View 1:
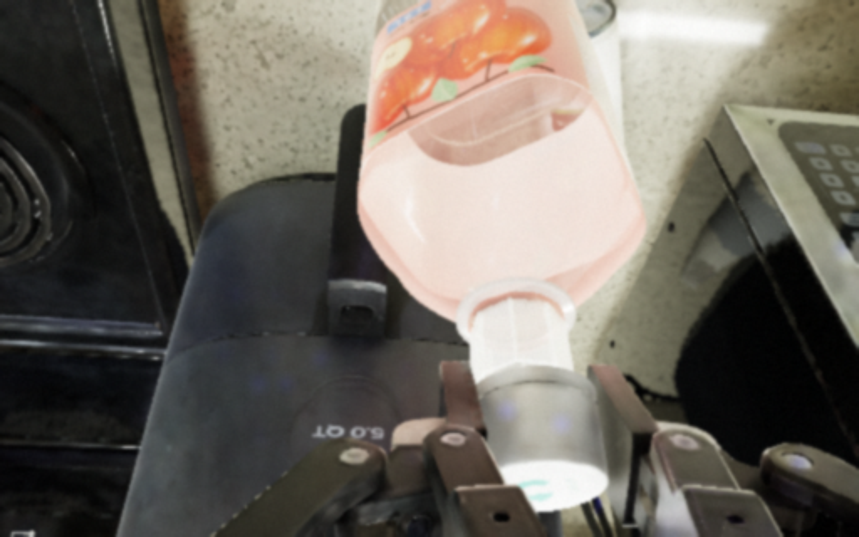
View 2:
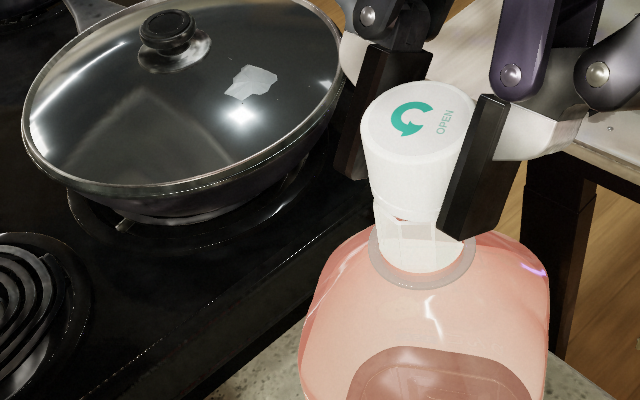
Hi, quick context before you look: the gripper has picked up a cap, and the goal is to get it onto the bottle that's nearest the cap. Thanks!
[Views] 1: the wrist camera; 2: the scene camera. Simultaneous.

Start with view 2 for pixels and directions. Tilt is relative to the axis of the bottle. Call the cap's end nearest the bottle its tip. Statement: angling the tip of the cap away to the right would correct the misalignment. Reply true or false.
false

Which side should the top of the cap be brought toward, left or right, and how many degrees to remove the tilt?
Right, 2°

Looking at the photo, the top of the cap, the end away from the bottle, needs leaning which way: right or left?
right

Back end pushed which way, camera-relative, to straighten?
Away from the camera.

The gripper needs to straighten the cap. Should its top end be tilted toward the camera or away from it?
away

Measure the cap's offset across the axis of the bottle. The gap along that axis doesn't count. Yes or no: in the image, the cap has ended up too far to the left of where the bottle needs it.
No

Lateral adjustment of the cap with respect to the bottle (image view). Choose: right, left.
Left

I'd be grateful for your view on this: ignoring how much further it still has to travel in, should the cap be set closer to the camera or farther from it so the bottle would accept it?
closer

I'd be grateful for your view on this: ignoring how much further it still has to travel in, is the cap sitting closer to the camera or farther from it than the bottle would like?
farther

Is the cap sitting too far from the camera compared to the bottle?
Yes
